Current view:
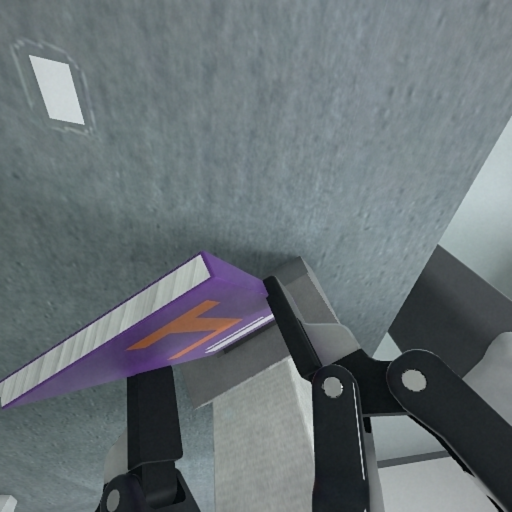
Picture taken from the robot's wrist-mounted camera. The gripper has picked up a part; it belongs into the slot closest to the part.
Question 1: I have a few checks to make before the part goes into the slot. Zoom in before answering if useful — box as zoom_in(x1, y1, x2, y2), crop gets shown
zoom_in(40, 110, 350, 420)
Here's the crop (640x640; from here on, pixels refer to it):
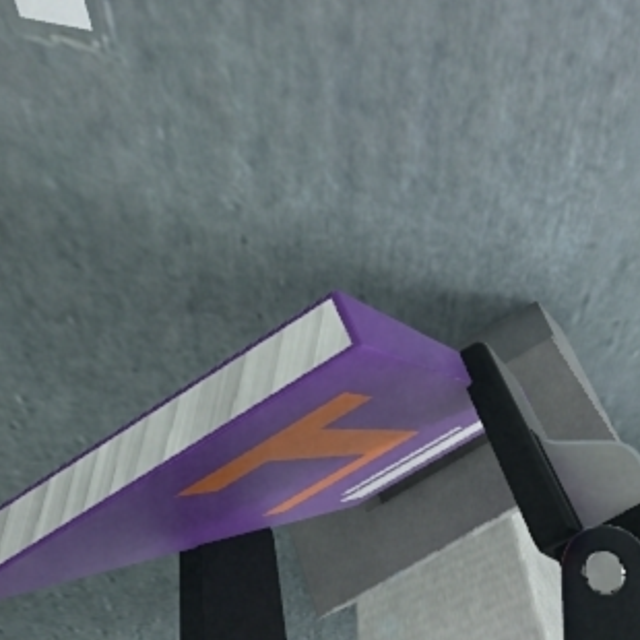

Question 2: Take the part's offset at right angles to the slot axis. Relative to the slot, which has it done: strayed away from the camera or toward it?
toward

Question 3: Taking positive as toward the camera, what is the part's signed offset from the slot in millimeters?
+2.9 mm

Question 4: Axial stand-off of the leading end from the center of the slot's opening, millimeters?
15.2 mm

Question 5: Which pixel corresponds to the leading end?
x=436, y=445

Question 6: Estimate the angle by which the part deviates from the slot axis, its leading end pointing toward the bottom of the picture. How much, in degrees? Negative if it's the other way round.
-4

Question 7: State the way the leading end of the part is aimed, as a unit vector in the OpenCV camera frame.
[0.29, 0.23, 0.93]

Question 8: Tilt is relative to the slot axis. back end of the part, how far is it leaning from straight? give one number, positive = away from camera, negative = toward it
-2°

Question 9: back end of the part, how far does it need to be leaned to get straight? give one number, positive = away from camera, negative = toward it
+2°

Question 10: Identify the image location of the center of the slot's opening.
x=441, y=455
